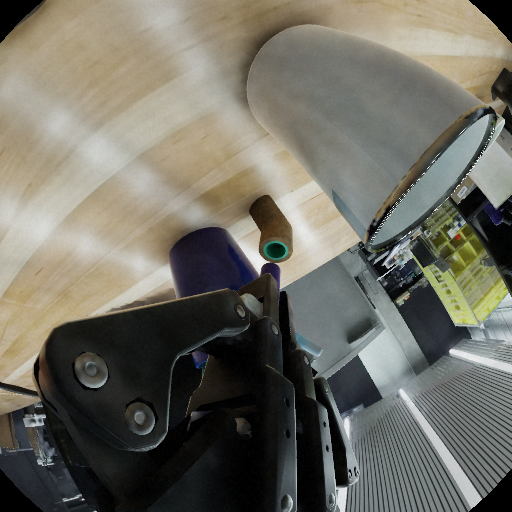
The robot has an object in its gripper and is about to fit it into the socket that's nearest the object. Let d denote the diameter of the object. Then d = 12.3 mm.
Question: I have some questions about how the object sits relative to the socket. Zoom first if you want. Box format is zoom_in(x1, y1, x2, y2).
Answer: zoom_in(240, 190, 340, 290)
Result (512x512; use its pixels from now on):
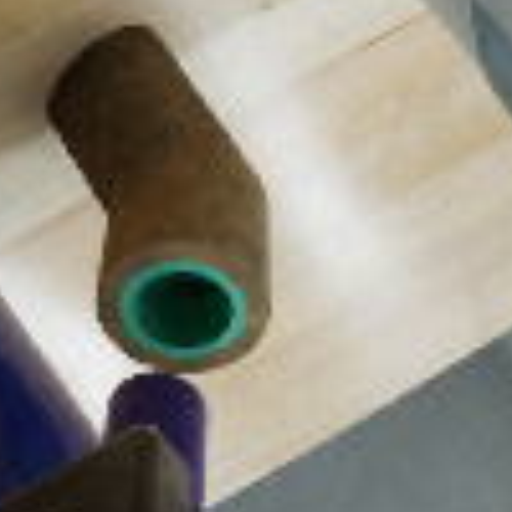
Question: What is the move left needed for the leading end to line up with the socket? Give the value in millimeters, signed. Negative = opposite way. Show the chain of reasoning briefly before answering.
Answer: Leading end at (157, 410), socket at (182, 310)
Gap along the axis ≈ 24.2 mm
Pushed straight in, it lands at (169, 283)
Its miss has a component of 15.8 px left
Scale that way ≈ 7.24 px/mm
Offset = 15.8 / 7.24 = 2.2 mm
=> -2.2
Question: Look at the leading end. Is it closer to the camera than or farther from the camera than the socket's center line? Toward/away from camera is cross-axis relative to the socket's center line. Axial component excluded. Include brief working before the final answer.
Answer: Leading end at (157, 410), socket at (182, 310)
Gap along the axis ≈ 24.2 mm
Pushed straight in, it lands at (169, 283)
Its miss has a component of 26.7 px closer to the camera
Scale that way ≈ 5.51 px/mm
Offset = 26.7 / 5.51 = 4.8 mm
=> closer
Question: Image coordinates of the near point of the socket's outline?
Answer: (186, 271)
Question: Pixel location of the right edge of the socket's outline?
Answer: (233, 315)
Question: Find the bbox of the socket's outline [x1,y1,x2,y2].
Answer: [132, 271, 233, 348]
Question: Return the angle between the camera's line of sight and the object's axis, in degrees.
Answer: 36 deg
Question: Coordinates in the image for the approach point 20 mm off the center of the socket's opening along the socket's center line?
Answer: (175, 414)
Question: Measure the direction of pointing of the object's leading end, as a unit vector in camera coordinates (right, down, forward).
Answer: [0.11, -0.54, 0.83]
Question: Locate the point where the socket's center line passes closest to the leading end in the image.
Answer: (173, 438)
